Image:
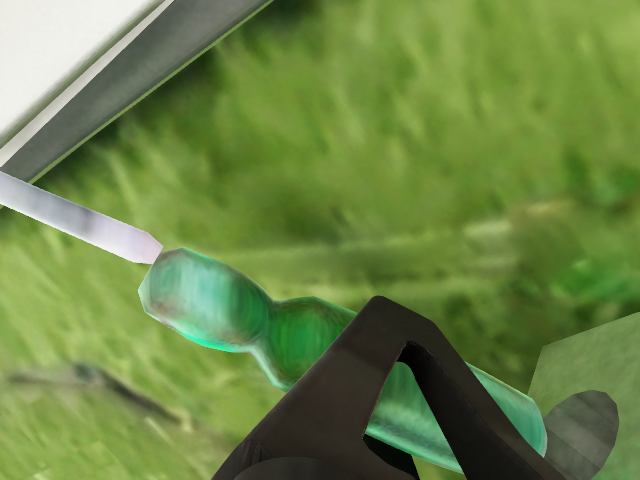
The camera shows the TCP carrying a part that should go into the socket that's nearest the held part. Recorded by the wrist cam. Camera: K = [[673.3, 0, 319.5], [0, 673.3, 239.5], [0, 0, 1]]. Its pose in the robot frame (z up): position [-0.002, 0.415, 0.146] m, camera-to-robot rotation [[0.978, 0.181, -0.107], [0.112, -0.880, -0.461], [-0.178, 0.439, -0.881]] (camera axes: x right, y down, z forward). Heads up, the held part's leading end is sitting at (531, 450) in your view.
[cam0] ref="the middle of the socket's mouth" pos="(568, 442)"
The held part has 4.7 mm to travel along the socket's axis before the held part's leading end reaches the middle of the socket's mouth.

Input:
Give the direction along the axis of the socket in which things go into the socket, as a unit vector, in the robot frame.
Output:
[0.86, -0.51, 0.00]
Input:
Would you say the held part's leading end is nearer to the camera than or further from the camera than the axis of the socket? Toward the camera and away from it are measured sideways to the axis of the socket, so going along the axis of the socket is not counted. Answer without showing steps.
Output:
Further
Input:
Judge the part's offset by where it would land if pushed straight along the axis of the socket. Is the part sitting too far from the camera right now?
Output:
Yes
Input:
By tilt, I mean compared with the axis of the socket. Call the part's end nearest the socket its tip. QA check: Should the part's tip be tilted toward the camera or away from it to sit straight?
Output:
The tip should be tilted 1.6° toward the camera.
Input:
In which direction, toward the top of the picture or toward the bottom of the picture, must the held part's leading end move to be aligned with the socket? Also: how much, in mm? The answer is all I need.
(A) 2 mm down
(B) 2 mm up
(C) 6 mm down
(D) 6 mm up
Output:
D
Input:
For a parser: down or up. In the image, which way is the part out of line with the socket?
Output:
down
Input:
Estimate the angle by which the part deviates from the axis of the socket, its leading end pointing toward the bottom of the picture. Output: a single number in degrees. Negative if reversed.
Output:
-11.4
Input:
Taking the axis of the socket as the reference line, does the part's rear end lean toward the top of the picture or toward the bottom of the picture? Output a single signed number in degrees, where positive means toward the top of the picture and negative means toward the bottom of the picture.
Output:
-11.4
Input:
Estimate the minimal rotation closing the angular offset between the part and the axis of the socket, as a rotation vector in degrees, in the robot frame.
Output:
[-4, -6, -9]
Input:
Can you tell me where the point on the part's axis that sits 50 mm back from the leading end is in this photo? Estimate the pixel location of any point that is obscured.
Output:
(310, 350)
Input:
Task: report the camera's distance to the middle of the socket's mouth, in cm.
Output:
15.0 cm
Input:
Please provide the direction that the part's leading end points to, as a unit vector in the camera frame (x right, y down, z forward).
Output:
[0.88, 0.43, 0.17]
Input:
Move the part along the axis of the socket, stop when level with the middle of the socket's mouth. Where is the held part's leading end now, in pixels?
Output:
(548, 463)
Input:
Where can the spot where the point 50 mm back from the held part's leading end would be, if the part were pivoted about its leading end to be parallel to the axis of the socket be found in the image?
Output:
(337, 303)
